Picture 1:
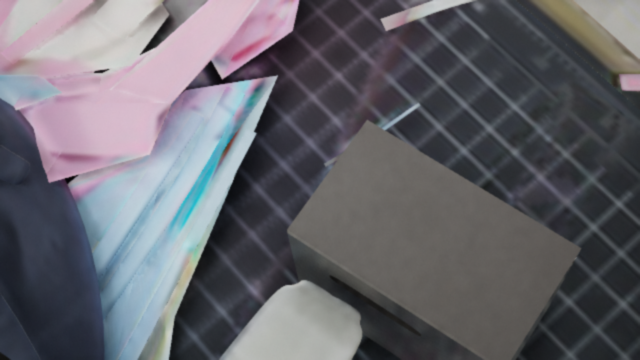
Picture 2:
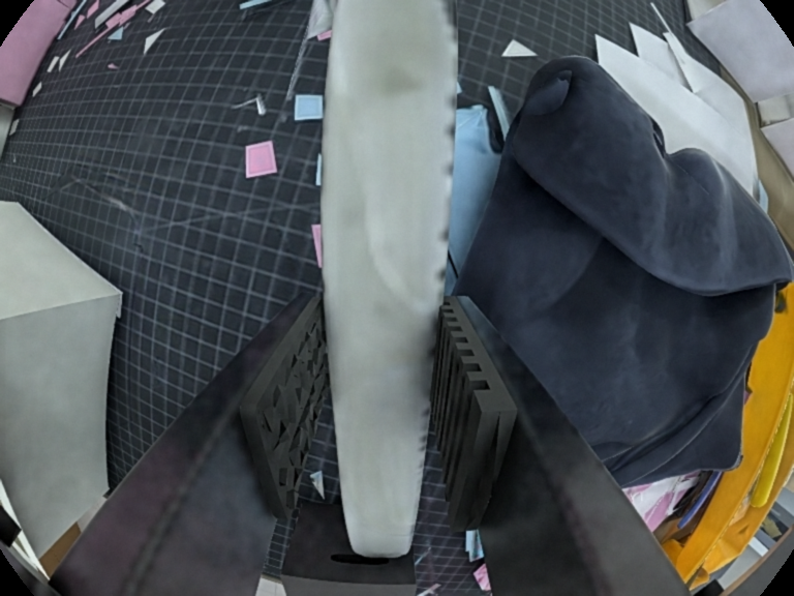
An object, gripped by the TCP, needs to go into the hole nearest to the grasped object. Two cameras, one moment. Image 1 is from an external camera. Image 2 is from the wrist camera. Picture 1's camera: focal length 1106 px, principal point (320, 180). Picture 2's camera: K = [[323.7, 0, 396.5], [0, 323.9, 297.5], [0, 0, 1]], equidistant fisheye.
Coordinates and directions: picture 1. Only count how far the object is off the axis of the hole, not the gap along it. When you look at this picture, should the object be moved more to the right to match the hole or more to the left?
right
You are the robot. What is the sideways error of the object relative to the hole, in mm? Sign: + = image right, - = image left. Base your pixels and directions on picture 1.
-9.2 mm
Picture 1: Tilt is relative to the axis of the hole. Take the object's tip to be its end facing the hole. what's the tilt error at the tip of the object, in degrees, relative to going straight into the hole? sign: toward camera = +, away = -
-15°
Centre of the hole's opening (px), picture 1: (374, 305)
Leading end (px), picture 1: (333, 295)
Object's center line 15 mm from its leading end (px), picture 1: (298, 343)
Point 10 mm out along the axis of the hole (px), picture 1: (351, 340)
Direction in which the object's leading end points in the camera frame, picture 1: [0.54, -0.67, 0.51]
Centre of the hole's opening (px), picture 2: (359, 559)
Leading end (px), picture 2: (381, 556)
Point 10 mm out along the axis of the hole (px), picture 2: (359, 546)
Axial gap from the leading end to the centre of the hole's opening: 3.5 mm
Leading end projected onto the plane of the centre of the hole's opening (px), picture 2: (380, 560)
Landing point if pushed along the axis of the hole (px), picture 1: (341, 284)
